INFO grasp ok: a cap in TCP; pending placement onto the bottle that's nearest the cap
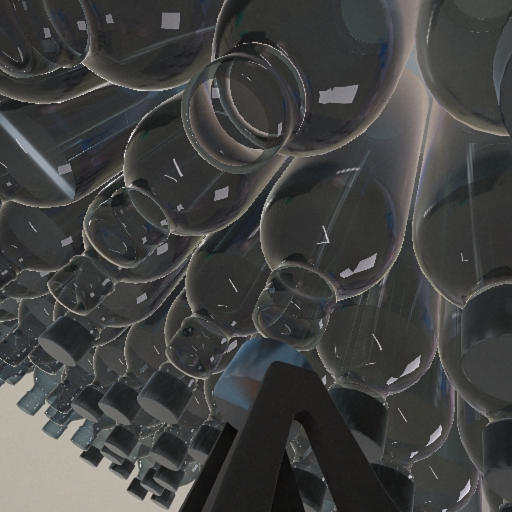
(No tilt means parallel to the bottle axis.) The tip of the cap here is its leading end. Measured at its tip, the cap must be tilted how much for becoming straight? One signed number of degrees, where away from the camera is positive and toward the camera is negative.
-9.7°
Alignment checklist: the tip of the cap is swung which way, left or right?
right
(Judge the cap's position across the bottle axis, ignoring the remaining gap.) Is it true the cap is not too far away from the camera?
No
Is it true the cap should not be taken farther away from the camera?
Yes
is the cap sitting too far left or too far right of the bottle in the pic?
too far right
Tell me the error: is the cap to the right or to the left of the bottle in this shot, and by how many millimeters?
To the right, 2.8 millimeters
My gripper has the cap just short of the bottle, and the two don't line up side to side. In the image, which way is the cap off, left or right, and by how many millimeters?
Right, 2.8 mm
